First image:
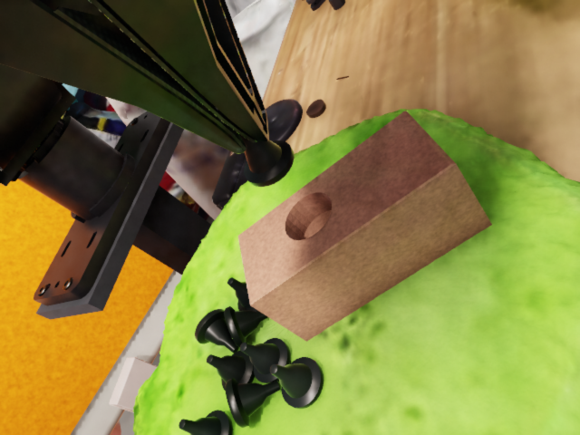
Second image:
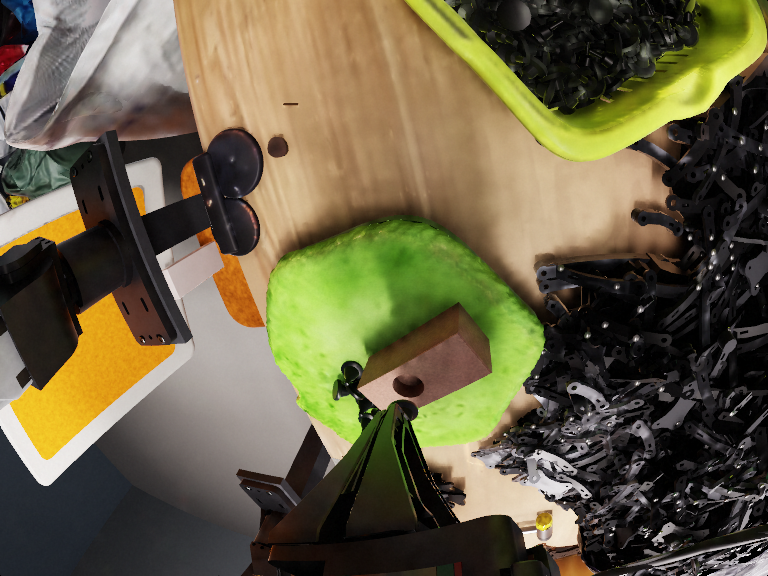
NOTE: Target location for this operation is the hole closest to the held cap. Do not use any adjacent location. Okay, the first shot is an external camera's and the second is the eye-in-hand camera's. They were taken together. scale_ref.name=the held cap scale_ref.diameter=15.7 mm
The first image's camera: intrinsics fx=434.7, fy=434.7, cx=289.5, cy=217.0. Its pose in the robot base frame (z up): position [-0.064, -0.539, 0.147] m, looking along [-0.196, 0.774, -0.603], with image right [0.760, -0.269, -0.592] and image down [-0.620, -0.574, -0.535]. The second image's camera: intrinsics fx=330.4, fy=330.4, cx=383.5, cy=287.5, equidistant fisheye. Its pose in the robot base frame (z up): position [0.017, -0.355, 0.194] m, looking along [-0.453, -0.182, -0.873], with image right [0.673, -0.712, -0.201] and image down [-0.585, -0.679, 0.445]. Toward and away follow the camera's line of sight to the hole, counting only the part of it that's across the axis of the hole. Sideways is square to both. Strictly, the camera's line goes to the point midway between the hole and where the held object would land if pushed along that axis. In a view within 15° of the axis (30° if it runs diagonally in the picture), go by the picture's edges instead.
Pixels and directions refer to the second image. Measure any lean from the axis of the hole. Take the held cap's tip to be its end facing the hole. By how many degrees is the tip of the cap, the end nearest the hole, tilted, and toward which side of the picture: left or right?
9° to the left
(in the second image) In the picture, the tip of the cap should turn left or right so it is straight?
right
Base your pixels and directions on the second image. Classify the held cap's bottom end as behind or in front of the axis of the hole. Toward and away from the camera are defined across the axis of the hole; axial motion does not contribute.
in front
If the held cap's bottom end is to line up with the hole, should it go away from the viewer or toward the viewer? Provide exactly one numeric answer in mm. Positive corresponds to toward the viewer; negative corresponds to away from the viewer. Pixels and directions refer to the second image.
-4
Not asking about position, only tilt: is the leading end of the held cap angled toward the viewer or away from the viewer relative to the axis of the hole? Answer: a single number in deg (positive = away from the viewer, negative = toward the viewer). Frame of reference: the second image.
+2
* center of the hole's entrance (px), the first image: (307, 215)
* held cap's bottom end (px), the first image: (271, 167)
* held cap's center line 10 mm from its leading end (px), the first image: (253, 144)
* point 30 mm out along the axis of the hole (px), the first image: (245, 157)
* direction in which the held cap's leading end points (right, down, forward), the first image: [0.47, 0.55, 0.69]
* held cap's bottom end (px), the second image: (402, 409)
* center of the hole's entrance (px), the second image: (408, 386)
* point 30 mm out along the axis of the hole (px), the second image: (399, 427)
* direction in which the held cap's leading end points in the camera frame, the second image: [0.05, -0.44, 0.90]
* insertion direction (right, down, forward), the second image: [0.20, -0.44, 0.87]
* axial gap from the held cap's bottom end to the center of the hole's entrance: 21 mm
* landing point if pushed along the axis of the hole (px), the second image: (408, 381)
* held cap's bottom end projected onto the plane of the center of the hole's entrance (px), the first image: (311, 206)
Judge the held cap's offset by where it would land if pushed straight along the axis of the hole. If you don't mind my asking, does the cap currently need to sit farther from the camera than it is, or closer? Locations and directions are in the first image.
closer
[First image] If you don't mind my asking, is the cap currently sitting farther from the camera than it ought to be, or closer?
farther
